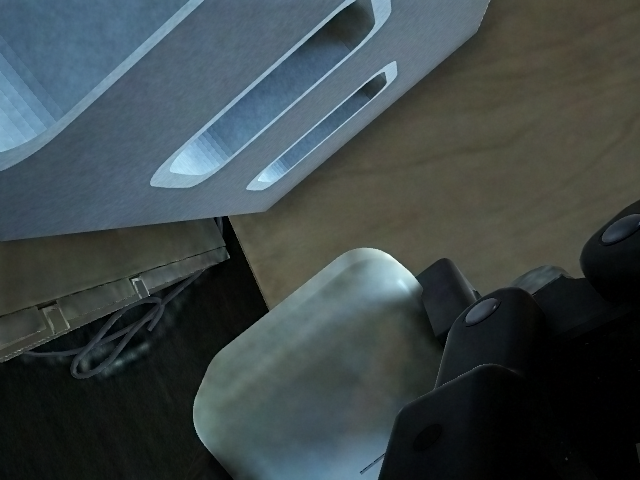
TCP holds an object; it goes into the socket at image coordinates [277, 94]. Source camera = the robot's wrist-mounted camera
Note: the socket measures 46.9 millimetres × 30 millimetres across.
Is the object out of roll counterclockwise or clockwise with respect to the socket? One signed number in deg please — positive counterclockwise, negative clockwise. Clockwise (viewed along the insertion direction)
-6
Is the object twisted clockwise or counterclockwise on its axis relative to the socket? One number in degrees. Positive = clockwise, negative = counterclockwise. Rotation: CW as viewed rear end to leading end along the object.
6
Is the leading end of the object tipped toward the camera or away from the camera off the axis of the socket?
toward
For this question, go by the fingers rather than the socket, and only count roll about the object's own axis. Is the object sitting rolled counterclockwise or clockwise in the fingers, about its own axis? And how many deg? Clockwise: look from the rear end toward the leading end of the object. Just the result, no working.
7° clockwise
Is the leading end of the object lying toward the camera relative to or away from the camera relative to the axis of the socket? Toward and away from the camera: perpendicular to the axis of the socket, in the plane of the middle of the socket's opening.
toward
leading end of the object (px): [278, 312]
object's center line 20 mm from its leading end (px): [346, 395]
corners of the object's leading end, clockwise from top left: [204, 360], [355, 239], [369, 254], [185, 399]
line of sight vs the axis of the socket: 77°
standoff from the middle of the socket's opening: 31.9 mm
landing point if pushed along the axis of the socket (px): [167, 176]
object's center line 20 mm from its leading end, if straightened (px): [348, 398]
